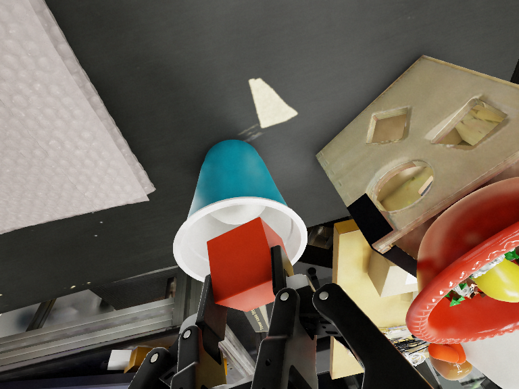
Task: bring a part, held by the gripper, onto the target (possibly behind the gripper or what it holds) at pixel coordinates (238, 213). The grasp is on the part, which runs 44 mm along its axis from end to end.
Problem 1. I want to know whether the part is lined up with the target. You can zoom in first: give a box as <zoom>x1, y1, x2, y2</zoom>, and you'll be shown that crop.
<zoom>140, 130, 320, 310</zoom>
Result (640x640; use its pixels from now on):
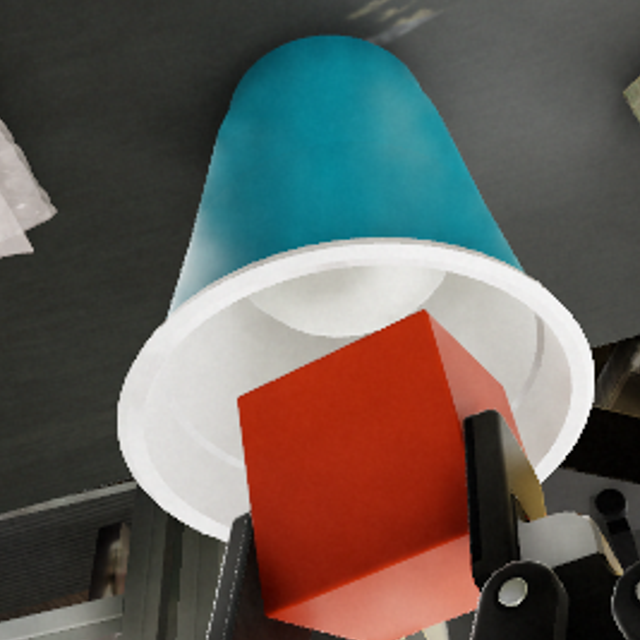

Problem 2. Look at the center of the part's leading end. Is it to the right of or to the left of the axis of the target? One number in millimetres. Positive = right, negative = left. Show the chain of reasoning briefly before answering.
Leading end at x=377, y=390, target at x=349, y=296
Gap along the axis ≈ 35.4 mm
Pushed straight on, it lands at x=362, y=280
Its miss has a component of 15.5 px right
Scale that way ≈ 4.05 px/mm
Offset = 15.5 / 4.05 = 3.8 mm
=> 3.8

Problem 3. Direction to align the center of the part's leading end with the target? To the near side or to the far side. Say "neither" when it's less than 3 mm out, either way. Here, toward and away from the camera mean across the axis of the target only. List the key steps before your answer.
Leading end at x=377, y=390, target at x=349, y=296
Gap along the axis ≈ 35.4 mm
Pushed straight on, it lands at x=362, y=280
Its miss has a component of 14.0 px to the near side
Scale that way ≈ 2.96 px/mm
Offset = 14.0 / 2.96 = 4.7 mm
=> far side

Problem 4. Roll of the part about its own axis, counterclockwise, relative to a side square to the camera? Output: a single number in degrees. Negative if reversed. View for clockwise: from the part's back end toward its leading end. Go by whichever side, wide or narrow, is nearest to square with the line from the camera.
21

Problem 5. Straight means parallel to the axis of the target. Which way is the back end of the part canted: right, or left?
It's canted right.

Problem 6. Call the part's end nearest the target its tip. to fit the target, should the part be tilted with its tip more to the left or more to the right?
right

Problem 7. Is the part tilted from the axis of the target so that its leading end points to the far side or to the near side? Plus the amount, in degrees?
near side, 12°

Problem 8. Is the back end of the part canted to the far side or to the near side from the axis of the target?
far side

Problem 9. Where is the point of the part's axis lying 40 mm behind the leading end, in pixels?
x=421, y=574

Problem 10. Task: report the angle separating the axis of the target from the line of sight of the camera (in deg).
43°

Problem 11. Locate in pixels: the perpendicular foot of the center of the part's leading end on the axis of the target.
x=362, y=406
